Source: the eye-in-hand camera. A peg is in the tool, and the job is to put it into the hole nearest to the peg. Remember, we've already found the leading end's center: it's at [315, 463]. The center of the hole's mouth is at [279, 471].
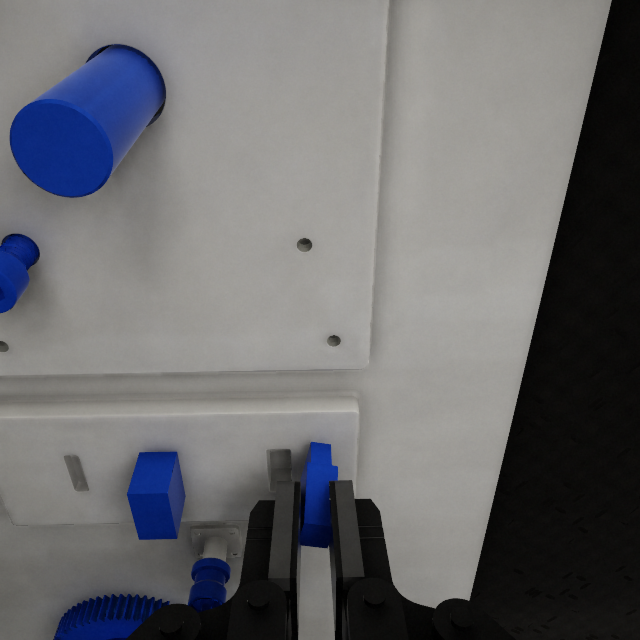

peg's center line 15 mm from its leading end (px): [315, 502]
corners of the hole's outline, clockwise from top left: [266, 450], [290, 449], [292, 491], [269, 491]
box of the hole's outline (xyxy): [266, 449, 292, 491]
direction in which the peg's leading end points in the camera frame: [-0.02, -0.55, 0.83]
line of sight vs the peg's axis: 47°
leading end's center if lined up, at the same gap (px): [279, 475]
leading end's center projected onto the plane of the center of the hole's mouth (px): [314, 459]
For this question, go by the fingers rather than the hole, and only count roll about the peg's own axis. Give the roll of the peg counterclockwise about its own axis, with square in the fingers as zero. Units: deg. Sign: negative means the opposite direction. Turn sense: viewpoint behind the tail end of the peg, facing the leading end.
-12
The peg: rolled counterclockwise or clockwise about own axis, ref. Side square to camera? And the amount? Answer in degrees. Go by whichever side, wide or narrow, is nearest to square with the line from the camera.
12° clockwise
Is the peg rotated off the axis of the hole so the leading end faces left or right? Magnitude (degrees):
1° right
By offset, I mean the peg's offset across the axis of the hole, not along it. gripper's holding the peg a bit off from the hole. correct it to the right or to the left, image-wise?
to the left
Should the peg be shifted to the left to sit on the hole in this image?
Yes
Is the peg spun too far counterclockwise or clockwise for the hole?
Clockwise
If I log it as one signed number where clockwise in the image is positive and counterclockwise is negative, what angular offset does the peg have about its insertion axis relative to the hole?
12°
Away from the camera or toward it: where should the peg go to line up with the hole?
Away from it
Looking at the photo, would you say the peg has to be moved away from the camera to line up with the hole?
Yes
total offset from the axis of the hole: 12.5 mm
